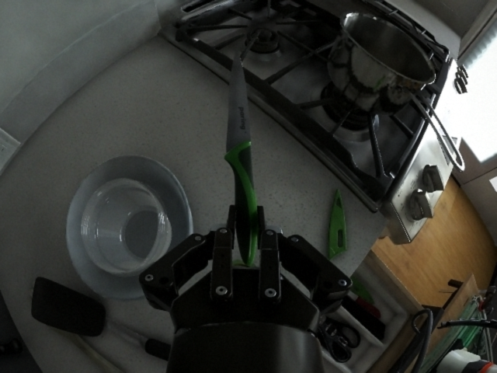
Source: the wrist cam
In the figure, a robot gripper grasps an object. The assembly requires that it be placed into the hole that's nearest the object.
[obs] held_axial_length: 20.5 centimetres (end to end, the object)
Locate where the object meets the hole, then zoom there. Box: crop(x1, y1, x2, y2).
crop(200, 200, 300, 300)
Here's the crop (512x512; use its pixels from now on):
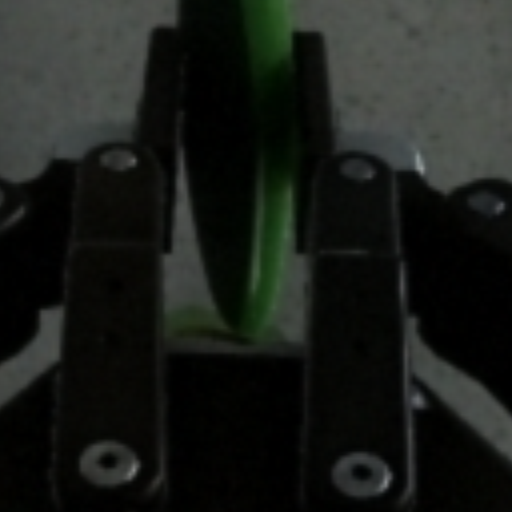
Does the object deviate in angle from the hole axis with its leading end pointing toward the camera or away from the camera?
away
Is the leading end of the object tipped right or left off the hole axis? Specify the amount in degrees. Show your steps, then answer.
Leading end at [248, 333]
50 mm back along its center line: [233, 100]
If it were straight, that would be at [306, 98]
The difference has a component of 70.2 px left
At about 5.59 px/mm, that's 70.2 / 5.59 = 12.6 mm
Its back end leans asin(12.6 / 50) = 15° that way, so its leading end points right
Answer: 15° right
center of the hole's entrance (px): [221, 352]
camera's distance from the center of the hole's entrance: 23.0 cm
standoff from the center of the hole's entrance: 5.3 mm
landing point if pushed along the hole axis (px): [242, 356]
